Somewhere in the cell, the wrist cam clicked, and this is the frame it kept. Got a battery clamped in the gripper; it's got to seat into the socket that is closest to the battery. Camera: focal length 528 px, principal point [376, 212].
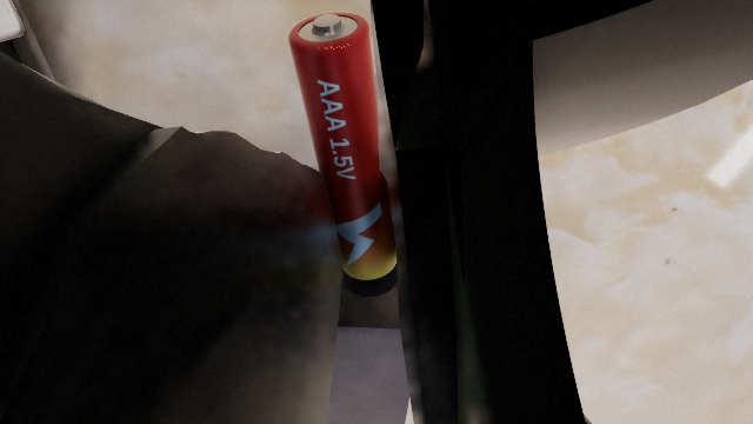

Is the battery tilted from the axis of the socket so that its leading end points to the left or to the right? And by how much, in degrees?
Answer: right, 8°
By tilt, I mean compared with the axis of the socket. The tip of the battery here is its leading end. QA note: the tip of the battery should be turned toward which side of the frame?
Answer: Left
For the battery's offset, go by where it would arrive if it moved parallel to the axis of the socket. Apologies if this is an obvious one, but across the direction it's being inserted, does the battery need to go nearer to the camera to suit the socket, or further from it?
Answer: further
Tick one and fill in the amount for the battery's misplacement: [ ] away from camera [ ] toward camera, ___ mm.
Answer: Toward camera, 1.8 mm
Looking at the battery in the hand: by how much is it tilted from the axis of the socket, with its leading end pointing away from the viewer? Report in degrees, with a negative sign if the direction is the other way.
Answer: -2
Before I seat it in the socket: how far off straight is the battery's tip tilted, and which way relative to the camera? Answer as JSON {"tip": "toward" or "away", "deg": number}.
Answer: {"tip": "toward", "deg": 2}
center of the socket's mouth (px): [368, 272]
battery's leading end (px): [369, 260]
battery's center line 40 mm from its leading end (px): [332, 52]
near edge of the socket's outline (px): [367, 297]
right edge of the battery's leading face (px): [398, 258]
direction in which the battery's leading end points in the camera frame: [0.11, 0.72, 0.68]
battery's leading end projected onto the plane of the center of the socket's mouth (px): [368, 279]
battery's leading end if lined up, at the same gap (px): [369, 252]
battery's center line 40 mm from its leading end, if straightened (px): [377, 56]
